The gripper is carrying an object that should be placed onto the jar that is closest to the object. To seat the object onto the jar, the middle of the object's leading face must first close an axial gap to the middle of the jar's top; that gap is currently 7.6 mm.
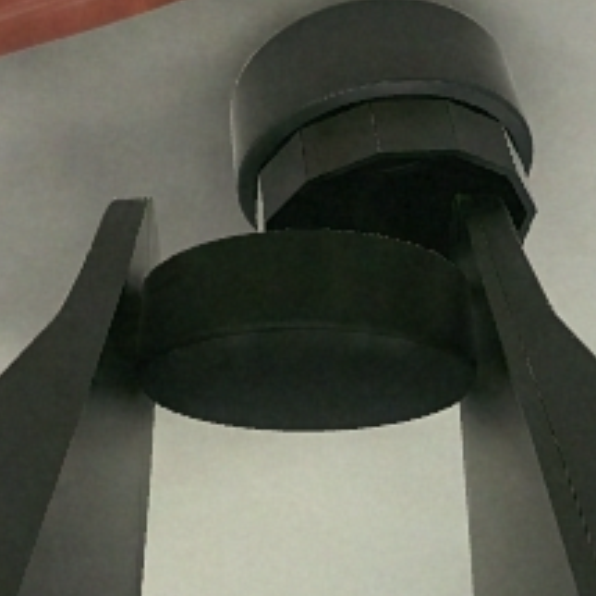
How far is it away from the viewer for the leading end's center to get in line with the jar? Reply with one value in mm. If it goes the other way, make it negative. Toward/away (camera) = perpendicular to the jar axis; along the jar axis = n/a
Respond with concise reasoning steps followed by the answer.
Leading end at (305, 298), jar at (397, 237)
Gap along the axis ≈ 7.6 mm
Pushed straight on, it lands at (300, 254)
Its miss has a component of 1.4 px away from the viewer
Scale that way ≈ 3.74 px/mm
Offset = 1.4 / 3.74 = 0.4 mm
Answer: -0.4
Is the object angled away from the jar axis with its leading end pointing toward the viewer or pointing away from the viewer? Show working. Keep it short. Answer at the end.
Leading end at (305, 298)
10 mm back along its center line: (306, 366)
If it were straight, that would be at (313, 361)
The difference has a component of 5.0 px away from the viewer
At about 3.44 px/mm, that's 5.0 / 3.44 = 1.5 mm
Its back end leans asin(1.5 / 10) = 9° that way, so its leading end points toward the viewer
Answer: Toward
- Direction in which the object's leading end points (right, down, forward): [0.00, -0.85, 0.53]
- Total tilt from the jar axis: 11 degrees
